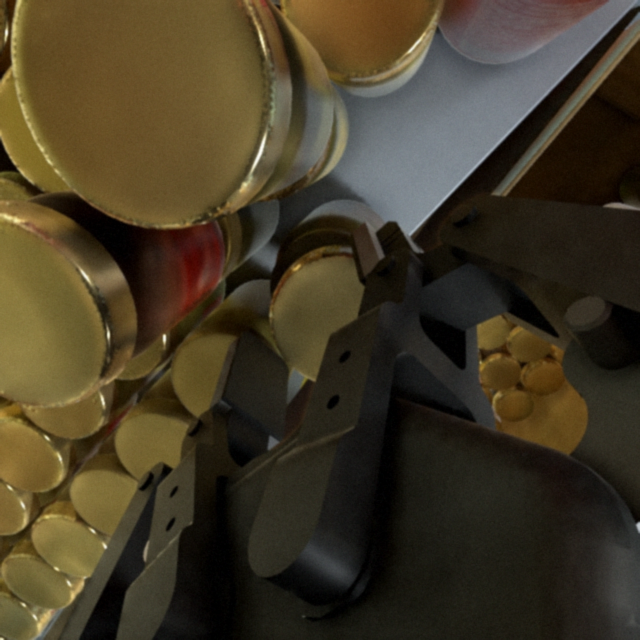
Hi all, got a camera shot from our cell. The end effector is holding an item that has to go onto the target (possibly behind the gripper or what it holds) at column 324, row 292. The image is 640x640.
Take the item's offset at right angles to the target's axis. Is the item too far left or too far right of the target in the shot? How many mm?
Right, 9.1 mm
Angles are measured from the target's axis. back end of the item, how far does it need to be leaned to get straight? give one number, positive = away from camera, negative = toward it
+3°
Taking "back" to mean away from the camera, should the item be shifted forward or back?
forward
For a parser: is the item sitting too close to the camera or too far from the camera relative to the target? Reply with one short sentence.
It is too far from the camera.
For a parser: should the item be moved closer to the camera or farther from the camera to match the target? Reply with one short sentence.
It should be moved closer to the camera.
